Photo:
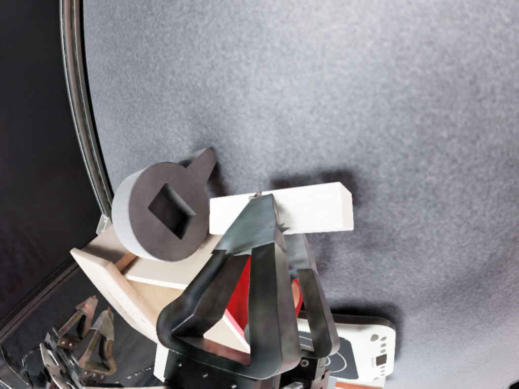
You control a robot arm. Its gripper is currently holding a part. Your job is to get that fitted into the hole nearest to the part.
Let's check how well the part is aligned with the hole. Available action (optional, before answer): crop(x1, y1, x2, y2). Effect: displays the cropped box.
crop(150, 110, 420, 380)
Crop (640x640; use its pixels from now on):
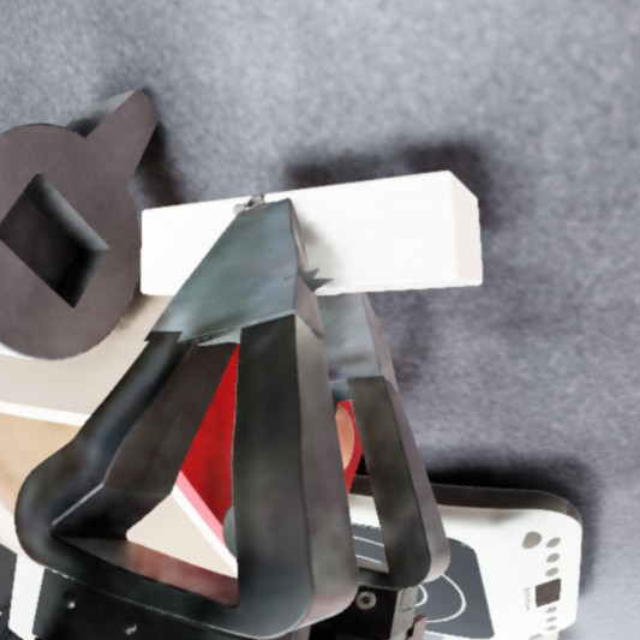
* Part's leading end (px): [179, 256]
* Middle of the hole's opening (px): [55, 240]
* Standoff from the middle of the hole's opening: 0.0343 m
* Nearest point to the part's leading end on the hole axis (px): [136, 231]
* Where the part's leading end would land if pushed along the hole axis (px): [96, 262]
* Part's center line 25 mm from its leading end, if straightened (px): [258, 250]
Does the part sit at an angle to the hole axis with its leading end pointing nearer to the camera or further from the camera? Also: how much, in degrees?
Nearer, 6 deg
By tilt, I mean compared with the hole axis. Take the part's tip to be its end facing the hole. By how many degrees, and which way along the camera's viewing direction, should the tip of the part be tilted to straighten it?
6° away from the camera
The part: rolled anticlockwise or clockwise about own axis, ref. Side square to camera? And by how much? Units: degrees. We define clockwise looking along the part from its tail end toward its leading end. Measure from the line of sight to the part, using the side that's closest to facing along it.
Clockwise, 7 deg
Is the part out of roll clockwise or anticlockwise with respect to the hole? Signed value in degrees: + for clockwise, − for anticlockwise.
-35
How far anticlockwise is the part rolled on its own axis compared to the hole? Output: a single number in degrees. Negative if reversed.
+35
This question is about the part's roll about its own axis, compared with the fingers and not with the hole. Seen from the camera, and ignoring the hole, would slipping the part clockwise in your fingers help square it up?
Yes
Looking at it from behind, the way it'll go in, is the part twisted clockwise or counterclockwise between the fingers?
counterclockwise
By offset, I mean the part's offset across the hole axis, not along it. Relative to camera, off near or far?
Far
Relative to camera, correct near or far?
Near
